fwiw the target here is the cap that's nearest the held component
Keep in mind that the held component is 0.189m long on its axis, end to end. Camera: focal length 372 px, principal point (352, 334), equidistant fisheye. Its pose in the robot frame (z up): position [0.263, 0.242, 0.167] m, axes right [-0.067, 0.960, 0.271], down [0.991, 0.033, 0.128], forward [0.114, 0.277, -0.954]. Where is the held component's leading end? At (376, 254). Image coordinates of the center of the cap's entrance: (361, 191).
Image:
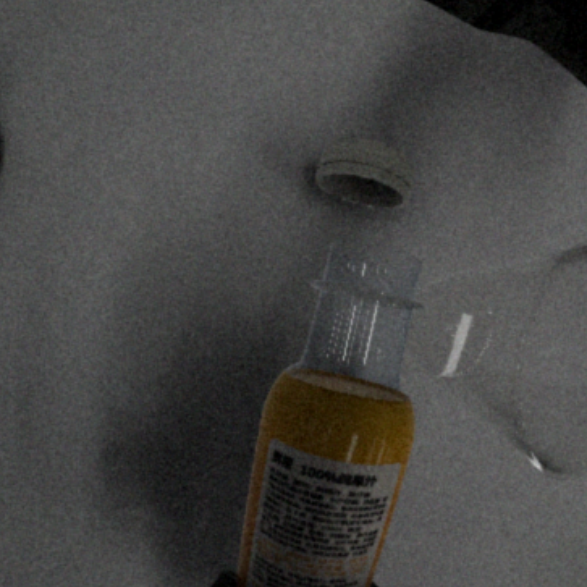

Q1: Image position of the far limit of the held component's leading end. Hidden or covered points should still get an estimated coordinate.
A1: (372, 263)
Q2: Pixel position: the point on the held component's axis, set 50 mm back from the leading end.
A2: (344, 397)
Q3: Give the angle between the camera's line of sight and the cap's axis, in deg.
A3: 71.8 deg
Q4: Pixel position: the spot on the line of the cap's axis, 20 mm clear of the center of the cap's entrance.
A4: (349, 238)
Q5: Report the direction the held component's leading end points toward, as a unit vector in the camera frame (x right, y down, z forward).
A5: [0.22, -0.98, -0.01]
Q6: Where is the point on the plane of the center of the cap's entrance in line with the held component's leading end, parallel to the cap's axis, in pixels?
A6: (393, 184)
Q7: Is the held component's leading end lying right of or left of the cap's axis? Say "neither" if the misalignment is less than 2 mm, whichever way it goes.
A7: Right
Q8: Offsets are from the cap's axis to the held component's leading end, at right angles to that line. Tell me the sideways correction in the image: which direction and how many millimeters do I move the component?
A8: Left, 10.9 mm
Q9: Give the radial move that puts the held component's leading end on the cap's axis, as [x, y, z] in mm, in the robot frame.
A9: [-1.0, -5.9, -19.6]
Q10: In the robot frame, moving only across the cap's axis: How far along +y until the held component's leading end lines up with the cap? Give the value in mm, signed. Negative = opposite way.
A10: -5.9
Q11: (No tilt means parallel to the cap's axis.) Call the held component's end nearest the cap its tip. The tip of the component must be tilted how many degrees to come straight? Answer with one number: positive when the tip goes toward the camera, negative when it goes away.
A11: +3.2°
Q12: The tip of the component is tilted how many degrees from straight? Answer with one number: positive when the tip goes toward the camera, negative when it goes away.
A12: -3.2°
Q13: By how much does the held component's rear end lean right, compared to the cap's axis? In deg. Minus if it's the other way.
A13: 0.6
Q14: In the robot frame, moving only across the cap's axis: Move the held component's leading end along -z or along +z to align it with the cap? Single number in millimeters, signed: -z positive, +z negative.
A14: 19.6
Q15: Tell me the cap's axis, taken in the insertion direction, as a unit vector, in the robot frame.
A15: [-0.99, 0.17, 0.00]
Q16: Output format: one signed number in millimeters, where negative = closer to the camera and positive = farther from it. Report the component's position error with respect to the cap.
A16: -17.4
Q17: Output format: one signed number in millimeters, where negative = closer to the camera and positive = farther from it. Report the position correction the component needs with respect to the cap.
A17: 17.4
